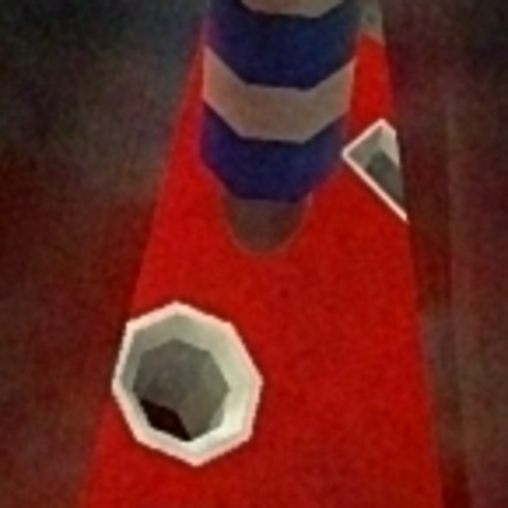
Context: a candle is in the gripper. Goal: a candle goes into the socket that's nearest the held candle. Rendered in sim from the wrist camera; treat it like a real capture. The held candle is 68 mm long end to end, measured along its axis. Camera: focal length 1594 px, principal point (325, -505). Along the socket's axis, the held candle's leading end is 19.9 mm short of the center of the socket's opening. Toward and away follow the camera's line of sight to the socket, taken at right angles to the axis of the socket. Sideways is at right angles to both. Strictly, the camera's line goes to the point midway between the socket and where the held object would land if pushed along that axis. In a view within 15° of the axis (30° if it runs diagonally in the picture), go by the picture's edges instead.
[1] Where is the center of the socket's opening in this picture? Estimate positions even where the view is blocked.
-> (186, 380)
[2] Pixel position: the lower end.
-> (261, 228)
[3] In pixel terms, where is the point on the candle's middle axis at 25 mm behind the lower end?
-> (282, 27)
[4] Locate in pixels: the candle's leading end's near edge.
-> (246, 257)
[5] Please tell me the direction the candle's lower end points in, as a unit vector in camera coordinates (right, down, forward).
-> [-0.09, 0.87, 0.48]
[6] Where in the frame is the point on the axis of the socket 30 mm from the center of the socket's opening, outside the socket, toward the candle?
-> (298, 184)
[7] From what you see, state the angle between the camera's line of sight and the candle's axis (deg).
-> 36°
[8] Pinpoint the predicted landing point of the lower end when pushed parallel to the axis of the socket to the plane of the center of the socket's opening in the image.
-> (191, 353)
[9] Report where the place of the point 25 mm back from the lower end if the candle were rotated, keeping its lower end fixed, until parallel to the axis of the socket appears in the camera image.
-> (365, 45)
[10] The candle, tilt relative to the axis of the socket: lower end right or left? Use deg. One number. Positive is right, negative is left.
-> +15
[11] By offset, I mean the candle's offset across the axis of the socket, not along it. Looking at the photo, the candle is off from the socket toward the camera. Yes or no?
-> No
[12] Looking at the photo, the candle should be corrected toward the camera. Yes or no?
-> Yes
